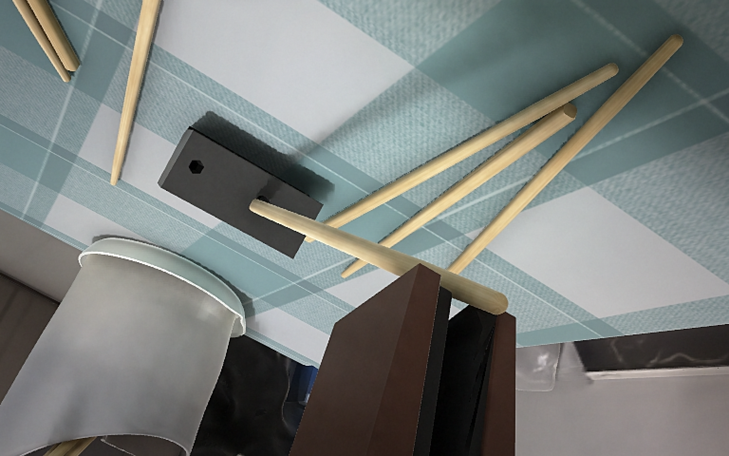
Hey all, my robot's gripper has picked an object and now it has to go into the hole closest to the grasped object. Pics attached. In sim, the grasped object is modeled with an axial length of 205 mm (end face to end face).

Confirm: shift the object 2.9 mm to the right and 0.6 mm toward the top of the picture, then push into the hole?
Yes. It's already straight, so go ahead.
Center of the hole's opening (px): (262, 203)
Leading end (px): (256, 206)
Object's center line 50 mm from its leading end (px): (282, 216)
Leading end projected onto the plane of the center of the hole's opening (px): (255, 205)
